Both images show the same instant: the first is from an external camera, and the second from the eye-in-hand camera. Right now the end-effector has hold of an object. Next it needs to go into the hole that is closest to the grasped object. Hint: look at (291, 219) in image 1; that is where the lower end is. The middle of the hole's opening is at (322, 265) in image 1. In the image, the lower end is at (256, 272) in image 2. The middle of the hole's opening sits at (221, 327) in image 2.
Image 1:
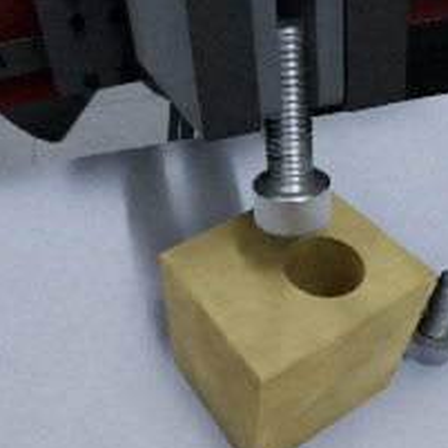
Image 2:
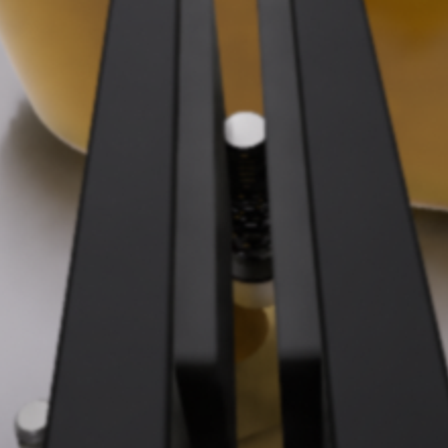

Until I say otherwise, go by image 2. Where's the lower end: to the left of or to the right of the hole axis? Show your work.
Lower end at (256, 272), hole at (221, 327)
Gap along the axis ≈ 9.8 mm
Pushed straight in, it lands at (262, 334)
Its miss has a component of 40.1 px to the right
Scale that way ≈ 8.0 px/mm
Offset = 40.1 / 8.0 = 5.0 mm
So: Right
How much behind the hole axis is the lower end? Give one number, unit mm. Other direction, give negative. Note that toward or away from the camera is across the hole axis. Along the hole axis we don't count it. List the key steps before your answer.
Image 2: lower end at (256, 272), hole at (221, 327)
Image 1: lower end at (291, 219), hole at (322, 265)
Let g be the gap along the axis, d the offset away from image 2's camera, and s the offset to the right in image 2
s ≈ 5.0 mm
In image 2 it looks 5.5 mm out along the axis: 0.71 g + 0.71 d - 0.02 s = 5.5
In image 1 it looks 5.4 mm out along the axis: 0.65 g - 0.63 d - 0.42 s = 5.4
Solving: g = 9.7 mm, d = -1.9 mm
So: -1.9
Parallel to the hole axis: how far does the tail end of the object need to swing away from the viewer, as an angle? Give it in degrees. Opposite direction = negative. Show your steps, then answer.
If it were straight, the object would be seen about 47° from end-on
It's seen about 33° from end-on
Its tail end leans 47 - 33 = 14° toward the viewer, so its lower end points away from the viewer
So: 14
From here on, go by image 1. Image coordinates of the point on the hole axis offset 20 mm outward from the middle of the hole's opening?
(343, 160)
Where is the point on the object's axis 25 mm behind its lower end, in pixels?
(285, 32)
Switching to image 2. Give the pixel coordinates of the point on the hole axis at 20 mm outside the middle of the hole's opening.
(205, 199)
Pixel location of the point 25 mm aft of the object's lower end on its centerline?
(245, 135)
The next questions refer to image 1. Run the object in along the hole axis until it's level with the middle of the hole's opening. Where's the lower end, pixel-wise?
(286, 264)
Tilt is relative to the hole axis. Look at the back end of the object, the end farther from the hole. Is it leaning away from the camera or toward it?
Away
